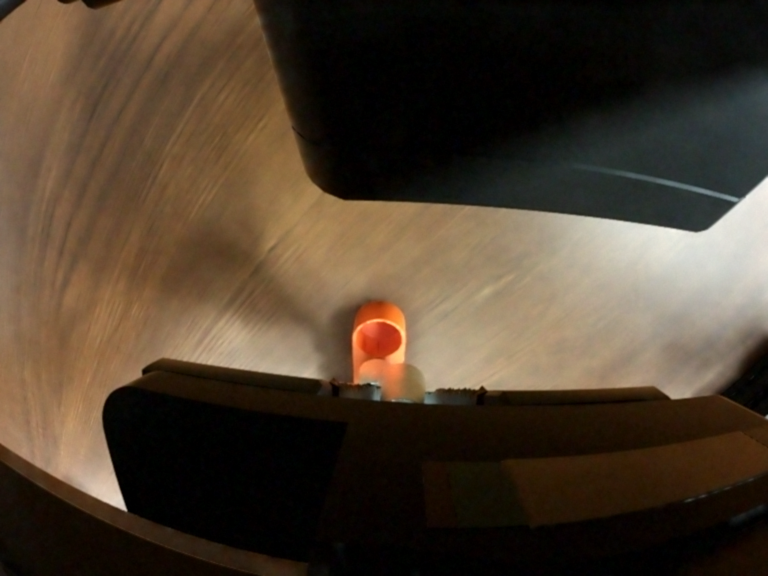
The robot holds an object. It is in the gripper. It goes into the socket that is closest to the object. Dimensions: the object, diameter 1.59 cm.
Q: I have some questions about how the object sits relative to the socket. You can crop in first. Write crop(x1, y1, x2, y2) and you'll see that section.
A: crop(320, 290, 480, 450)
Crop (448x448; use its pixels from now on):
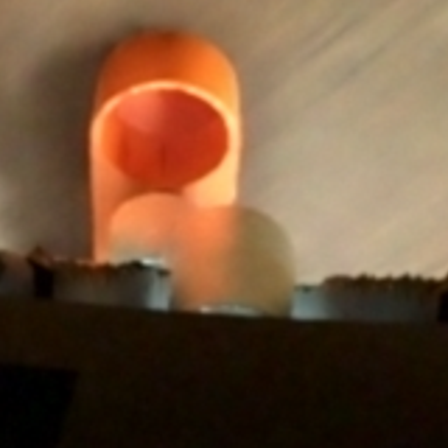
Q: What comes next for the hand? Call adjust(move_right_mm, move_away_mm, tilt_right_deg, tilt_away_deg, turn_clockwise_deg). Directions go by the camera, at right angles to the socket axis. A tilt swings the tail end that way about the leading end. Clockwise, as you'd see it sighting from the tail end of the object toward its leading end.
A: adjust(-8.0, -8.1, 2, 14, 0)
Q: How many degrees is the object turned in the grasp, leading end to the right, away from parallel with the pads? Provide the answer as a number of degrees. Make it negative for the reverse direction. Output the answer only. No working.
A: -1
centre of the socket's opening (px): (164, 139)
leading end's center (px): (229, 259)
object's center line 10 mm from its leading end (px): (228, 306)
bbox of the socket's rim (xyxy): [101, 88, 229, 186]
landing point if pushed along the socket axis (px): (227, 188)
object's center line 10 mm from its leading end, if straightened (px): (230, 322)
